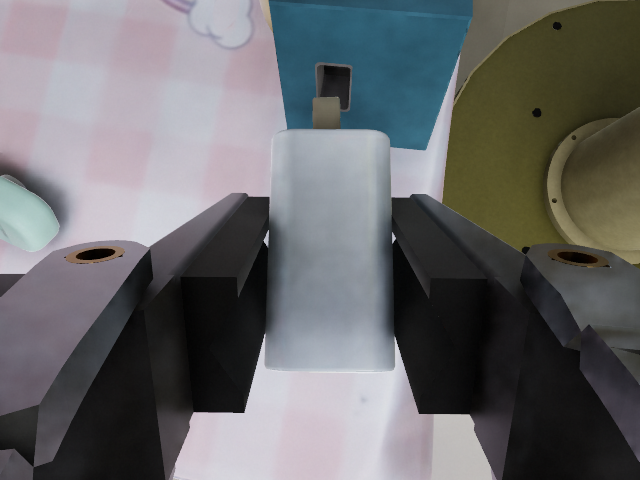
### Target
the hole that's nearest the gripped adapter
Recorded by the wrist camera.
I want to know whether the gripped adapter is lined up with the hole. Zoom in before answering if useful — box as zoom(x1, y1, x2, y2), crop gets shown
zoom(100, 30, 470, 400)
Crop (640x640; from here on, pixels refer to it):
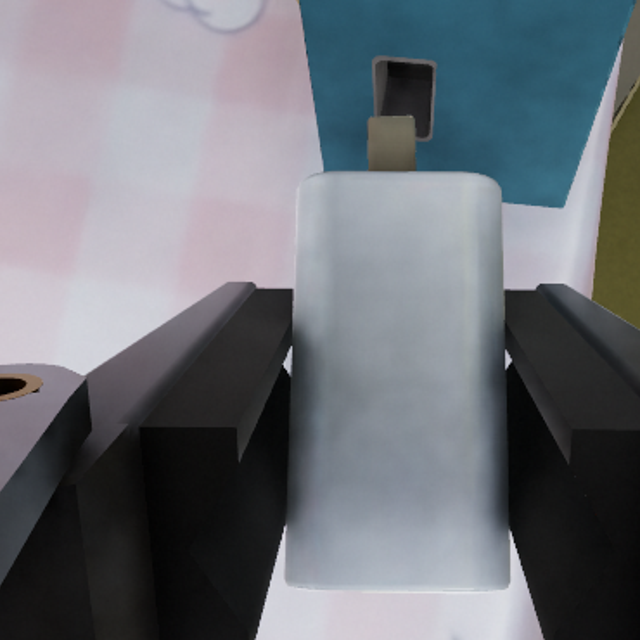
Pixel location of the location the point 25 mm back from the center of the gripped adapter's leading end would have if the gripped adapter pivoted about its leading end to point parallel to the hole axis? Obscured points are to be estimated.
(370, 279)
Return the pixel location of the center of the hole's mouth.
(403, 101)
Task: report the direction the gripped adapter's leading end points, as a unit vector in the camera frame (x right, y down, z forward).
[0.01, -0.98, 0.18]
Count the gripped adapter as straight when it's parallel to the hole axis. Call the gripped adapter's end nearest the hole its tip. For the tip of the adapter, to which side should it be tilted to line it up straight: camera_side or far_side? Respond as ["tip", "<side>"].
["tip", "far_side"]
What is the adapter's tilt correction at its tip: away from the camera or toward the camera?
The tip needs 12° away from the camera.
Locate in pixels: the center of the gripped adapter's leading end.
(393, 138)
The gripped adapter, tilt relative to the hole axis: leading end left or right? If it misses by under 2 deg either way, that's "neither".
left
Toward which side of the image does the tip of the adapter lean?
Left
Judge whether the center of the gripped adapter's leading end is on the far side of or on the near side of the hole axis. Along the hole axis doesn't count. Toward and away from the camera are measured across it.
near side
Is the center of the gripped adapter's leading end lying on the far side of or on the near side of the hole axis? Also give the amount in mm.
5.5 mm to the near side
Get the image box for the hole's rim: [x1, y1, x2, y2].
[374, 59, 433, 138]
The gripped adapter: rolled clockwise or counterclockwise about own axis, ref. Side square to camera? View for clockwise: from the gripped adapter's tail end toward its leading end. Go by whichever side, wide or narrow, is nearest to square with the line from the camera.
counterclockwise
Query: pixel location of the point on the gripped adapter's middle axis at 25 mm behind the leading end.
(391, 295)
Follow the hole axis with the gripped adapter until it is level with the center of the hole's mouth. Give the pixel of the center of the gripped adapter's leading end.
(403, 76)
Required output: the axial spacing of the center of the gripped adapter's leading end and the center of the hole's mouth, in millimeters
12.4
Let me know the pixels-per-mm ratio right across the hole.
6.0
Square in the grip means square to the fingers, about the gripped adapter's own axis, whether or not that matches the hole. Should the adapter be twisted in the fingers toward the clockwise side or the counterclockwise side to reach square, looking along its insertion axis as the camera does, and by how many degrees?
the clockwise side, 3 degrees
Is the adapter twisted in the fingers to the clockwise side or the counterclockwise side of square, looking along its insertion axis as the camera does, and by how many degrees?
the counterclockwise side, 3 degrees
